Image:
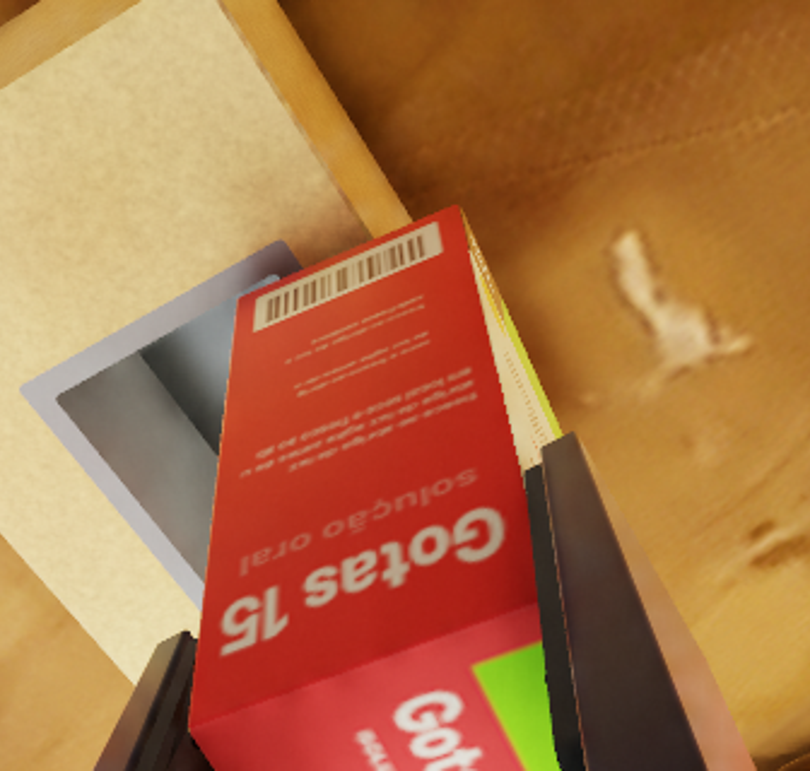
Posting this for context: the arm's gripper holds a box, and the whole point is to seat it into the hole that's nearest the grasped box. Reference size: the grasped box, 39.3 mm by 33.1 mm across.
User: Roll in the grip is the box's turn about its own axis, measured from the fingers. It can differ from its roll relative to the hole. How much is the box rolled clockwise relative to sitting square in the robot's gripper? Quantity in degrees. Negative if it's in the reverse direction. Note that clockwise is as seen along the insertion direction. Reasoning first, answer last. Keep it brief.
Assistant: Across its leading end, its midline runs from (296, 410) to (512, 321)
Square in the fingers, that would run from (302, 419) to (507, 311)
So it's rolled about 6° clockwise
Answer: 6
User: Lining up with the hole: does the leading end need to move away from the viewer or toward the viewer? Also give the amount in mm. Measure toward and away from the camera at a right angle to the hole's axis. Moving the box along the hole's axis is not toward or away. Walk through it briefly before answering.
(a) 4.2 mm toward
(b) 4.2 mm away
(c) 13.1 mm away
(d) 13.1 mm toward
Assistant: Leading end at (402, 366), hole at (245, 448)
Gap along the axis ≈ 2.4 mm
Pushed straight in, it lands at (401, 358)
Its miss has a component of 77.7 px toward the viewer
Scale that way ≈ 5.95 px/mm
Offset = 77.7 / 5.95 = 13.1 mm
Answer: c
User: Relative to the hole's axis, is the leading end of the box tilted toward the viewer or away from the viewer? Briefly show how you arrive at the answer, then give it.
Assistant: If it were straight, the box would be seen about 30° from end-on
It's seen about 28° from end-on
Its rear end leans 30 - 28 = 2° toward the viewer, so its leading end points away from the viewer
Answer: Away
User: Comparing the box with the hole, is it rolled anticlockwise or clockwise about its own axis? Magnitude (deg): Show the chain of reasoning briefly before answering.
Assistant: Across its leading end, its midline runs from (296, 410) to (512, 321)
Matched to the hole, that would run from (302, 419) to (507, 312)
So it's rolled about 6° clockwise
Answer: Clockwise, 6 degrees
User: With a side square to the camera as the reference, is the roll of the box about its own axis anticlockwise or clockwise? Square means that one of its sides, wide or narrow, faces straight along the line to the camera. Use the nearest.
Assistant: Anticlockwise
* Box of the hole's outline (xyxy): [53, 272, 428, 601]
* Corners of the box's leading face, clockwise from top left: (235, 296), (458, 200), (562, 433), (353, 514)
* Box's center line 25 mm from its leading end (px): (413, 458)
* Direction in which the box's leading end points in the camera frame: [0.01, -0.47, 0.88]
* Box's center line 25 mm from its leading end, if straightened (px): (419, 463)
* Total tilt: 3 degrees
